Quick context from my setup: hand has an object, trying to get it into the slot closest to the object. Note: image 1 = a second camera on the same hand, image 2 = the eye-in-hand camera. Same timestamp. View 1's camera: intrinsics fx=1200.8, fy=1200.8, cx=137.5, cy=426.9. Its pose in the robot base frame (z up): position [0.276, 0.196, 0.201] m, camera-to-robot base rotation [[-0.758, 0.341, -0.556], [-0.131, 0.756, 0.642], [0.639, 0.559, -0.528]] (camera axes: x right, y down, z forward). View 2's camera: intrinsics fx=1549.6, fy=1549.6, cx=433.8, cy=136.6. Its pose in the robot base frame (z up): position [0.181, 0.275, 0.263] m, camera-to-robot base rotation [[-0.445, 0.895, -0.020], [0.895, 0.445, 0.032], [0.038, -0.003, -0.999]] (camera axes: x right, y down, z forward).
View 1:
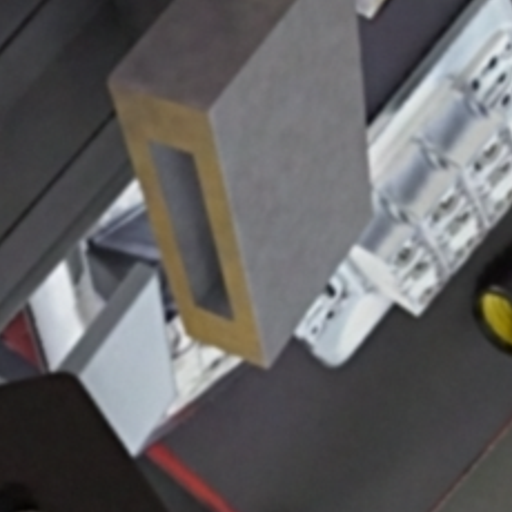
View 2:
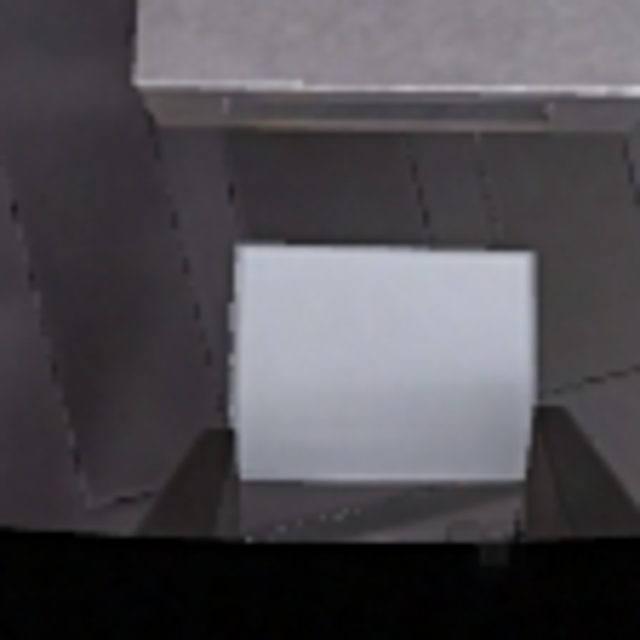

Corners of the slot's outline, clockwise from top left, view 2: [222, 99], [552, 104], [546, 122], [228, 118]
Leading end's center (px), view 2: [385, 250]
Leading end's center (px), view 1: [159, 333]
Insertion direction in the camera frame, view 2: [0.01, -0.97, 0.26]
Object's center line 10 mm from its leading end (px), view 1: [113, 396]
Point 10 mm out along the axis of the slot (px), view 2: [386, 211]
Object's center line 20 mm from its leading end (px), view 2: [384, 471]
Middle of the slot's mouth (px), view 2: [387, 111]

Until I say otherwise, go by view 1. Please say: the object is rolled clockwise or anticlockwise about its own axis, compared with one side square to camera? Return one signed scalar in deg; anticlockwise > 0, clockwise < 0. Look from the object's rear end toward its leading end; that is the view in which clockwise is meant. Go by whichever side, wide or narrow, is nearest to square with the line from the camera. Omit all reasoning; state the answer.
23.8

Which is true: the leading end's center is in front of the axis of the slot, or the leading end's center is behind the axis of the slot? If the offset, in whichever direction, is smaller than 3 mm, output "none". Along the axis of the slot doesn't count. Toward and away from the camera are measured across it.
none
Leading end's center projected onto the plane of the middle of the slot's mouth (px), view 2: [388, 98]

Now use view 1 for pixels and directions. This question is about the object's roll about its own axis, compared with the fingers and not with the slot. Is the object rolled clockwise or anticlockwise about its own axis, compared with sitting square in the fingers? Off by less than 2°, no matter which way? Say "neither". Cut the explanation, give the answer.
Clockwise
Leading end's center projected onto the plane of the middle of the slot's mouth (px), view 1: [223, 248]
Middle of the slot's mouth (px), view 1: [194, 237]
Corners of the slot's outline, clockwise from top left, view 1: [146, 138], [193, 153], [234, 322], [194, 306]

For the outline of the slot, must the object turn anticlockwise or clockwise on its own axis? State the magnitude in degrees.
Anticlockwise, 7.6°

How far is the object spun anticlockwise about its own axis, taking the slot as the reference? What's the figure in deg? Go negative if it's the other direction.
-7.6
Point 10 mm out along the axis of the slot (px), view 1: [150, 293]
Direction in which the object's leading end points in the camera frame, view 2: [0.00, -0.96, 0.26]

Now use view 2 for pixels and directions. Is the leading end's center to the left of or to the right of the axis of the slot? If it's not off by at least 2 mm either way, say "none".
none
